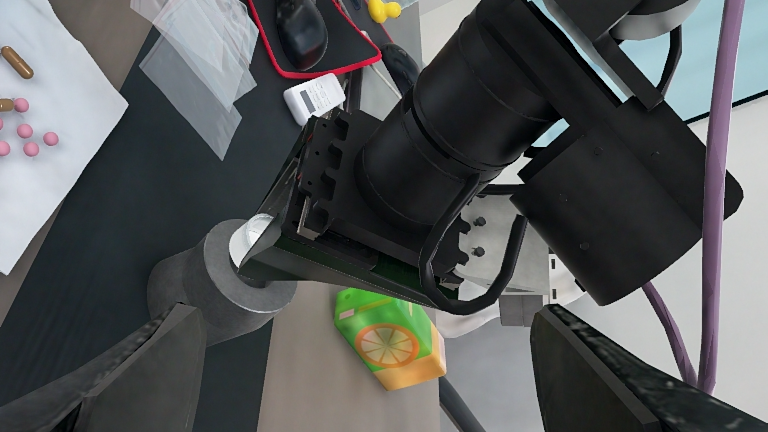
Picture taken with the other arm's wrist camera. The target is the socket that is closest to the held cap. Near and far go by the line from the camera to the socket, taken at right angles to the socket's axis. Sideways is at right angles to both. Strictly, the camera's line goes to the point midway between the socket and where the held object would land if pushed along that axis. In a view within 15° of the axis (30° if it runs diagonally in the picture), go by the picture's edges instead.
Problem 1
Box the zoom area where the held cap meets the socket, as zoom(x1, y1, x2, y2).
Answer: zoom(180, 210, 310, 340)
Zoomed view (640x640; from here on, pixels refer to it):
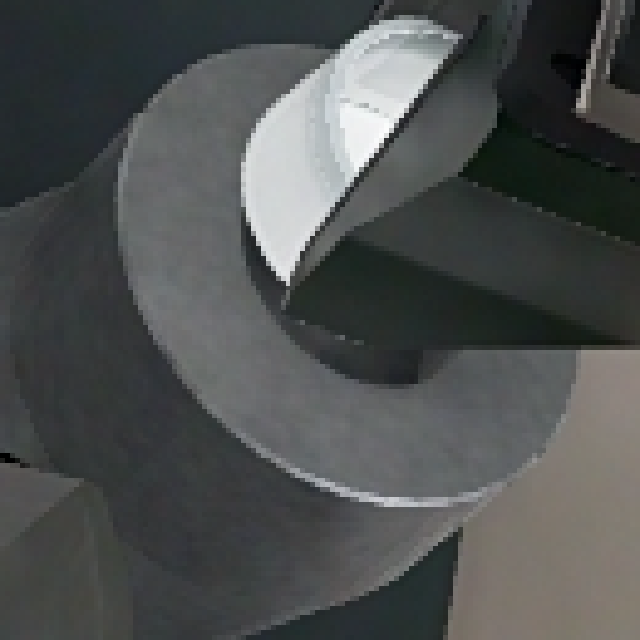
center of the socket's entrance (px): (360, 266)
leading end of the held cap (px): (350, 211)
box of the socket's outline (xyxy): [242, 150, 473, 386]
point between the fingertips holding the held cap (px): (420, 212)
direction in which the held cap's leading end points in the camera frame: [-0.64, 0.43, 0.64]
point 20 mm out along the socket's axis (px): (445, 186)
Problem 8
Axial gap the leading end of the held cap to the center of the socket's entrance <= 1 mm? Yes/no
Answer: no
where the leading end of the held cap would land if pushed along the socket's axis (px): (313, 246)
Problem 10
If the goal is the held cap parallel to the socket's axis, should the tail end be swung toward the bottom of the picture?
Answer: no
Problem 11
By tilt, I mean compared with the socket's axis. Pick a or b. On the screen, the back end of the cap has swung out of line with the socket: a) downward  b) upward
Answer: a
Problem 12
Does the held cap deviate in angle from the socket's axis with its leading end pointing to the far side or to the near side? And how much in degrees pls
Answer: 4.4° to the far side
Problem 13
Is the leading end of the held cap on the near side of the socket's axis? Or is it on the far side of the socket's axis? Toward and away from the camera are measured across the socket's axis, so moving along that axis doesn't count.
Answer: near side
